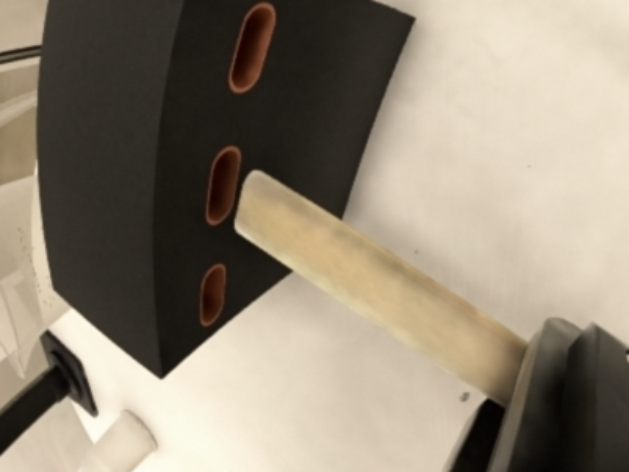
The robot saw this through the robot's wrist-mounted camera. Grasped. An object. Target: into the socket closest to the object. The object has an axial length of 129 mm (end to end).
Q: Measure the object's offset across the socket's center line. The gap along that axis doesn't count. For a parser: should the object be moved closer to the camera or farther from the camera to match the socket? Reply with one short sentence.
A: It should be moved farther from the camera.
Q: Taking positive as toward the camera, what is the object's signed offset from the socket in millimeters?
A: +4 mm
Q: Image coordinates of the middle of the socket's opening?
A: (223, 186)
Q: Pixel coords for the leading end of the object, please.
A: (244, 199)
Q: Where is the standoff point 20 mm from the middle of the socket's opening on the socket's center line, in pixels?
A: (301, 224)
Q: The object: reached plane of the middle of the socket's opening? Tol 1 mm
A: No
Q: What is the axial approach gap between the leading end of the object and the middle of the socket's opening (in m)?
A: 0.009
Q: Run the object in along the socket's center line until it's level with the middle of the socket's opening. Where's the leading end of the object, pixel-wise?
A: (212, 183)
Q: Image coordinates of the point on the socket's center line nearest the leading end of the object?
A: (254, 201)
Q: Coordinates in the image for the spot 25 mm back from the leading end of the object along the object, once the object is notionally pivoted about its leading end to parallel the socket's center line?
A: (358, 256)
